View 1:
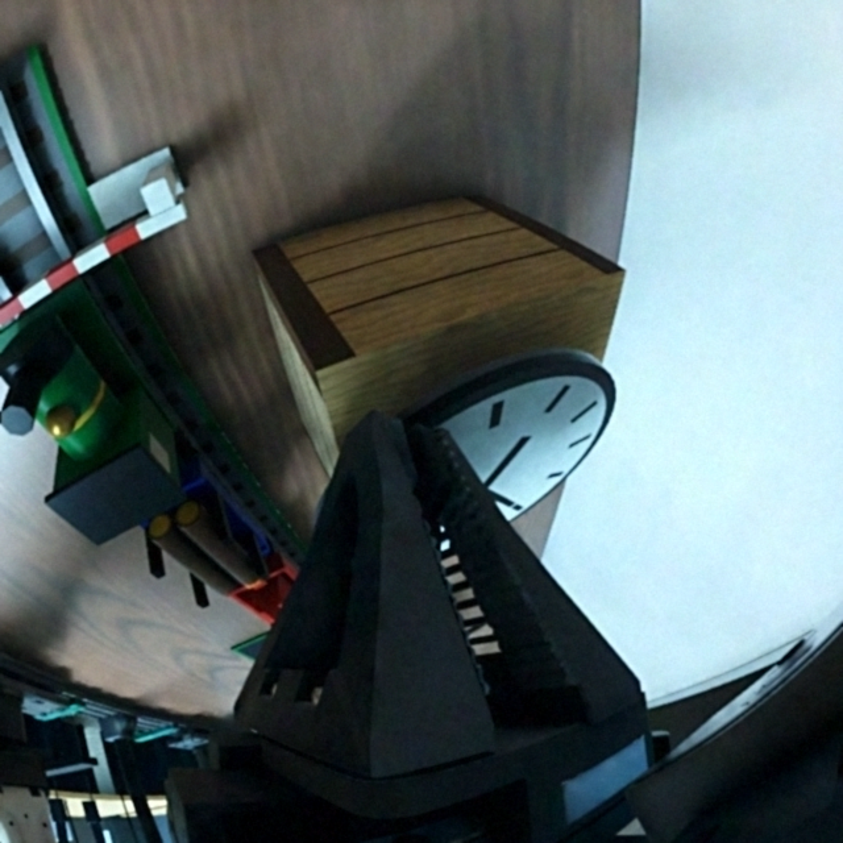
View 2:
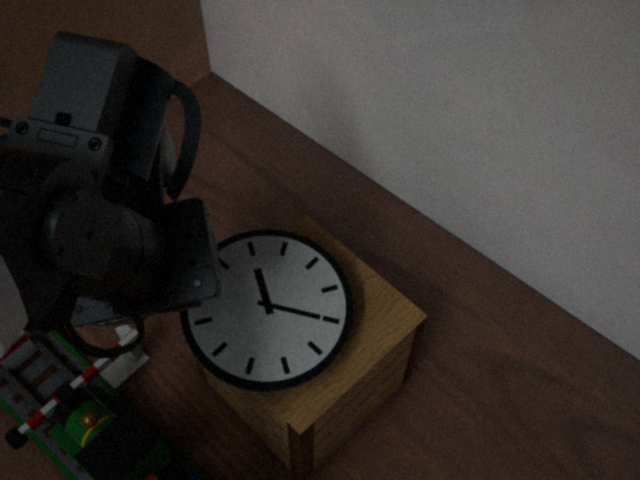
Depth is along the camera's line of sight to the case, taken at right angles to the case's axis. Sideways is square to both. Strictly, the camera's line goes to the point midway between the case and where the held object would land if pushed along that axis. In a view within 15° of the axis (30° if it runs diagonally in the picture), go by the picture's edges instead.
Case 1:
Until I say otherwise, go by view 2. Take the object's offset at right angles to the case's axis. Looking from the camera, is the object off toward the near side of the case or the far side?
Near side
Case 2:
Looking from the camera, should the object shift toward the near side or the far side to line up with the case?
Far side
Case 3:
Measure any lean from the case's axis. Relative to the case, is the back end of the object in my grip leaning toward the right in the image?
Yes
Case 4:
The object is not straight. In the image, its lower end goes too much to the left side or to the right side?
left
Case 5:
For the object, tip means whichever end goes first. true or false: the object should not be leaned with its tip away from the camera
true
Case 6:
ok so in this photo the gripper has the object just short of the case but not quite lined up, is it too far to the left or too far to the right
too far to the left
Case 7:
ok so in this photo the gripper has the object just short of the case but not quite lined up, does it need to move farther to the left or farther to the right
farther to the right
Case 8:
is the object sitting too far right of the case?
no
